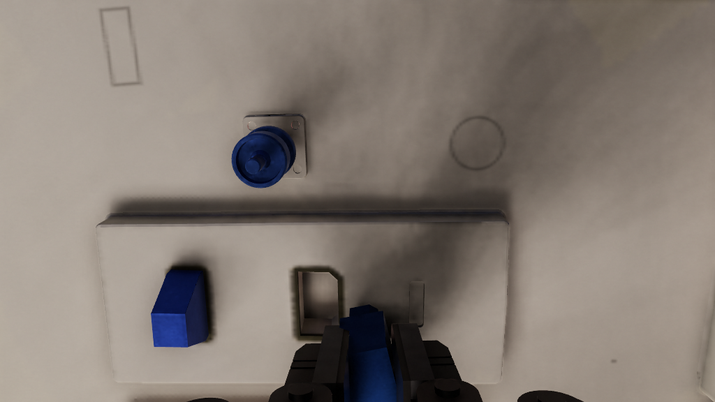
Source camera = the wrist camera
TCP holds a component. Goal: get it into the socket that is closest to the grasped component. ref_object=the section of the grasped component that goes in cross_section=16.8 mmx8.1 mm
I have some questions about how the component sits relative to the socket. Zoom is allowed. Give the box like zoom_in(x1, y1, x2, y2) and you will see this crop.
zoom_in(270, 162, 510, 402)
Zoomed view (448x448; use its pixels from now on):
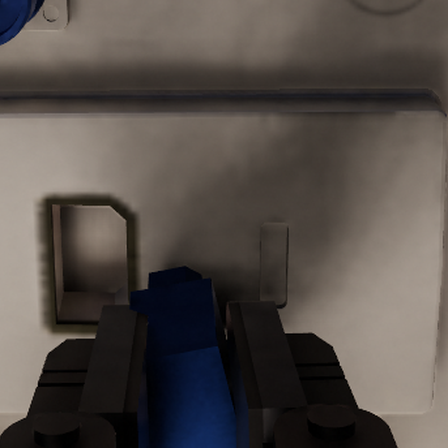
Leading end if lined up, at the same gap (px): (89, 269)
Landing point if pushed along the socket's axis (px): (184, 309)
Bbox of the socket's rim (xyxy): [52, 205, 126, 323]
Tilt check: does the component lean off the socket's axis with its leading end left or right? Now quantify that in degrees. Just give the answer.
Left, 2°
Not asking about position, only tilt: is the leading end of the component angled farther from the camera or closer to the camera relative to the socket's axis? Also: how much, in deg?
Closer, 6°
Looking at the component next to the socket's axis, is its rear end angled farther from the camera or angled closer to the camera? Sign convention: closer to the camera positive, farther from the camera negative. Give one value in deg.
-6
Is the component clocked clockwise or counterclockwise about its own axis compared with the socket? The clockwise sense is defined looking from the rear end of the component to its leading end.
Counterclockwise
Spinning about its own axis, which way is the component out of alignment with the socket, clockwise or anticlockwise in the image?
It's out anticlockwise.
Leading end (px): (185, 314)
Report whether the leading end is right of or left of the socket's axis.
Right
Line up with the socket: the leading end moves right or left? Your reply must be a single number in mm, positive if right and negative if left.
-15.2
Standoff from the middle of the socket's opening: 1.5 mm
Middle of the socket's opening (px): (90, 265)
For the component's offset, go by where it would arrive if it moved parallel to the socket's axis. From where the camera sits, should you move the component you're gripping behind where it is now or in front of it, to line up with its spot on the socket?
In front
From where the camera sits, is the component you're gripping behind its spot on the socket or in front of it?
Behind
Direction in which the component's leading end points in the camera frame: [0.00, -0.33, 0.94]
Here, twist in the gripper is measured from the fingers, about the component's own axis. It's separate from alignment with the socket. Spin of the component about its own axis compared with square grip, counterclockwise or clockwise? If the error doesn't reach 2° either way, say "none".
Counterclockwise
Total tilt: 6°
